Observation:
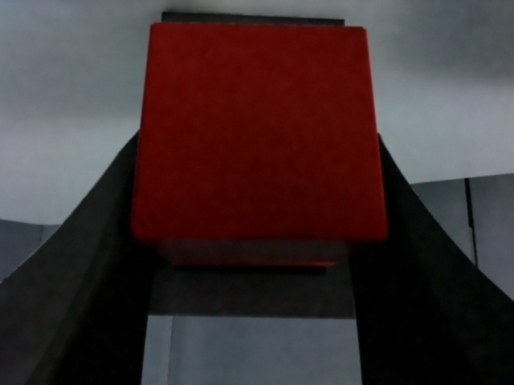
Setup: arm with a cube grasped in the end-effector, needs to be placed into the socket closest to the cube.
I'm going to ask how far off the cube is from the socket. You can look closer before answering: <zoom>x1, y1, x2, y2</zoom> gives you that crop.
<zoom>120, 50, 380, 310</zoom>
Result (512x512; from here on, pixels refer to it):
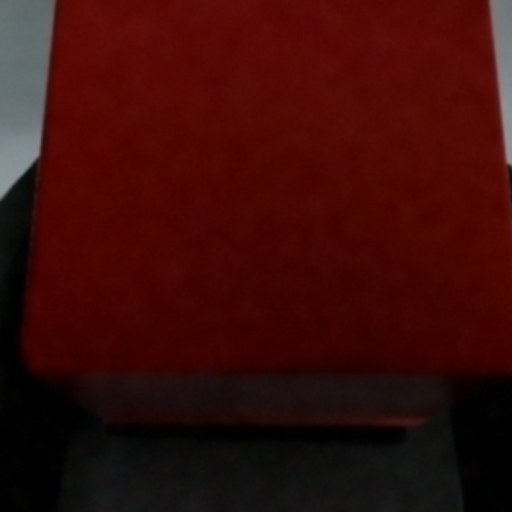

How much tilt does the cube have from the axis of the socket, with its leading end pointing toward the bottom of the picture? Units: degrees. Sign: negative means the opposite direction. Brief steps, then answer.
Leading end at (263, 276)
30 mm back along its center line: (268, 205)
If it were straight, that would be at (269, 220)
The difference has a component of 14.6 px toward the top of the picture
At about 7.32 px/mm, that's 14.6 / 7.32 = 2.0 mm
Its back end leans asin(2.0 / 30) = 4° that way, so its leading end points toward the bottom of the picture
Answer: 4

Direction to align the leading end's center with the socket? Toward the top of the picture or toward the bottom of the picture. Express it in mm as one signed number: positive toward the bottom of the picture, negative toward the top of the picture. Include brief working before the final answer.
Leading end at (263, 276), socket at (259, 292)
Gap along the axis ≈ 8.6 mm
Pushed straight in, it lands at (262, 287)
Its miss has a component of 4.2 px toward the top of the picture
Scale that way ≈ 5.47 px/mm
Offset = 4.2 / 5.47 = 0.8 mm
Answer: 0.8

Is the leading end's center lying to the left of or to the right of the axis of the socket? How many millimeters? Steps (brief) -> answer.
Leading end at (263, 276), socket at (259, 292)
Gap along the axis ≈ 8.6 mm
Pushed straight in, it lands at (262, 287)
Its miss has a component of 3.2 px to the right
Scale that way ≈ 5.61 px/mm
Offset = 3.2 / 5.61 = 0.6 mm
Answer: Right, 0.6 mm

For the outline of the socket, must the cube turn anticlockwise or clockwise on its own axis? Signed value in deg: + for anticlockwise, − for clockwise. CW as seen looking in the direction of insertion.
-1
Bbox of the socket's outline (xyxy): [103, 151, 405, 443]
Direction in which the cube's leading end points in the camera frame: [-0.03, 0.30, 0.95]
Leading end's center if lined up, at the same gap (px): (260, 280)
